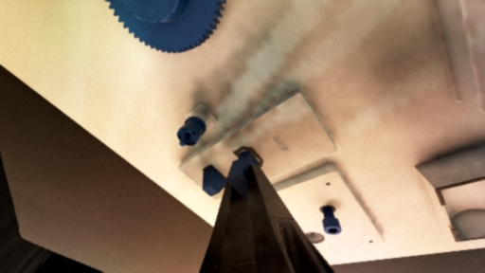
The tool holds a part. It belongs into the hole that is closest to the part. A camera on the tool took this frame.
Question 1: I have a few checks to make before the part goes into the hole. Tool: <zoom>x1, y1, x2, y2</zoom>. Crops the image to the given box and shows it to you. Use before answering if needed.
<zoom>200, 110, 300, 210</zoom>
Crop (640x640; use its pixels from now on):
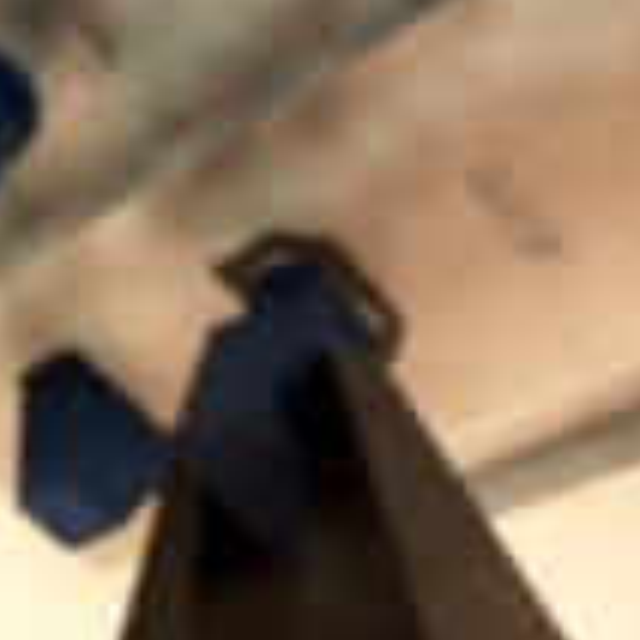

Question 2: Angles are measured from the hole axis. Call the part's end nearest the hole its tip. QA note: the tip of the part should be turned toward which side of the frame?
Left

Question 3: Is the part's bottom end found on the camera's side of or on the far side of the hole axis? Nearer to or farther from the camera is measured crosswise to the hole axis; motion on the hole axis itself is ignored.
Camera's side

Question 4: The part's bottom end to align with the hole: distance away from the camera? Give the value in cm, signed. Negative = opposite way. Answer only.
+0.24

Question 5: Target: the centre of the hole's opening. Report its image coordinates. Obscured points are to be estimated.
[318, 308]

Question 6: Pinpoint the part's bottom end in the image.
[324, 313]

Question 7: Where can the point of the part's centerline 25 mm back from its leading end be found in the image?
[281, 485]

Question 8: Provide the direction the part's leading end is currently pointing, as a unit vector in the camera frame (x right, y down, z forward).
[0.21, -0.56, 0.80]

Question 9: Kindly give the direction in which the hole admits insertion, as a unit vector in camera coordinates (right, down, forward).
[0.16, -0.56, 0.82]

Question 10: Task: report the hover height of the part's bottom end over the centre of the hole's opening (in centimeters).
0.33 cm

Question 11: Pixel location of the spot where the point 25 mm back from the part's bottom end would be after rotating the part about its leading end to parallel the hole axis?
[292, 484]

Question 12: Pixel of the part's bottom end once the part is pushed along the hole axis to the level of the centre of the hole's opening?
[328, 294]
